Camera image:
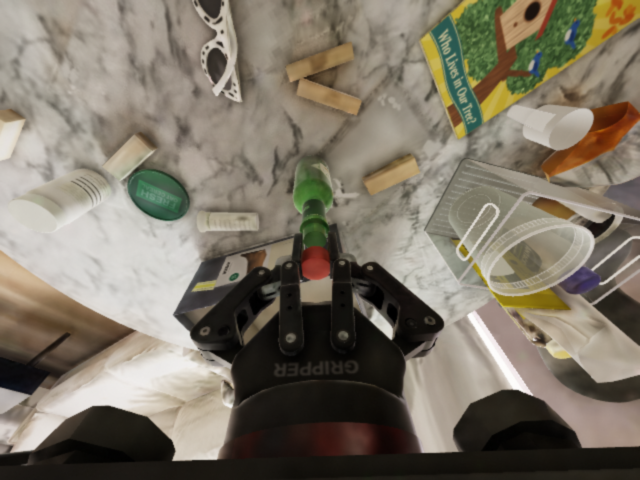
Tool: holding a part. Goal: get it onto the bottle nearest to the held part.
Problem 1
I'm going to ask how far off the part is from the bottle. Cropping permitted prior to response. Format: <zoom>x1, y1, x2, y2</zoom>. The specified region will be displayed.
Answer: <zoom>260, 190, 360, 290</zoom>
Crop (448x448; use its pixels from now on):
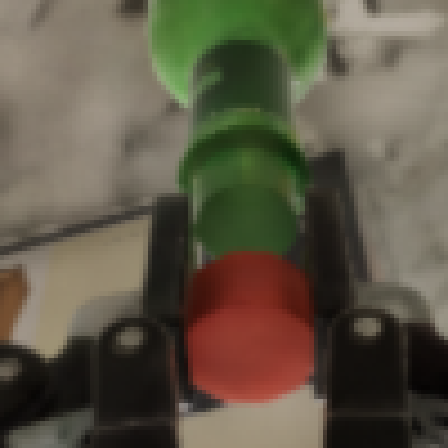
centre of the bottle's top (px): (245, 227)
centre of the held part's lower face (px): (249, 302)
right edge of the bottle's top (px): (298, 226)
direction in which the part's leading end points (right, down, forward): [-0.03, -0.55, 0.83]
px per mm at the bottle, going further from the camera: 4.1
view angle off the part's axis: 38°
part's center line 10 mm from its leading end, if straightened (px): (250, 340)
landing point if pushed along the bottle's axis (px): (247, 230)
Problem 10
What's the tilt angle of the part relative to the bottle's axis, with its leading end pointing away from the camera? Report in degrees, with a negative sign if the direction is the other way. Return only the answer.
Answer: 3
